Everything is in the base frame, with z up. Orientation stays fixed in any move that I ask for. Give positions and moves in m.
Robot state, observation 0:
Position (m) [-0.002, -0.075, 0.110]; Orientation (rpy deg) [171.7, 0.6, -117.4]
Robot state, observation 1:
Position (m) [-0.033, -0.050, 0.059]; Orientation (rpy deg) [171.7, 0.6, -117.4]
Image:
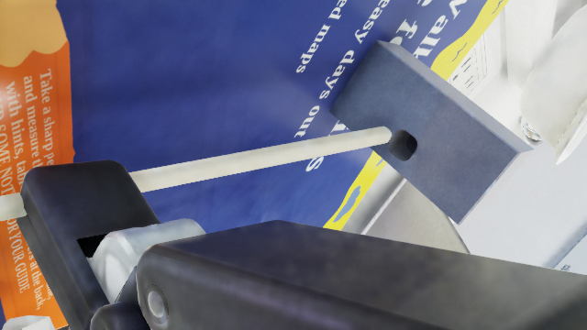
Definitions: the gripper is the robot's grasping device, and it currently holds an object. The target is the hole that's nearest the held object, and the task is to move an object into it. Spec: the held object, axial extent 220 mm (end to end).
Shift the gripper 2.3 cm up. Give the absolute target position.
[-0.033, -0.050, 0.082]
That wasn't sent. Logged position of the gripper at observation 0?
[-0.002, -0.075, 0.110]
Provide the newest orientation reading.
[171.7, 0.6, -117.4]
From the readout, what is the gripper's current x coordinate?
-0.033
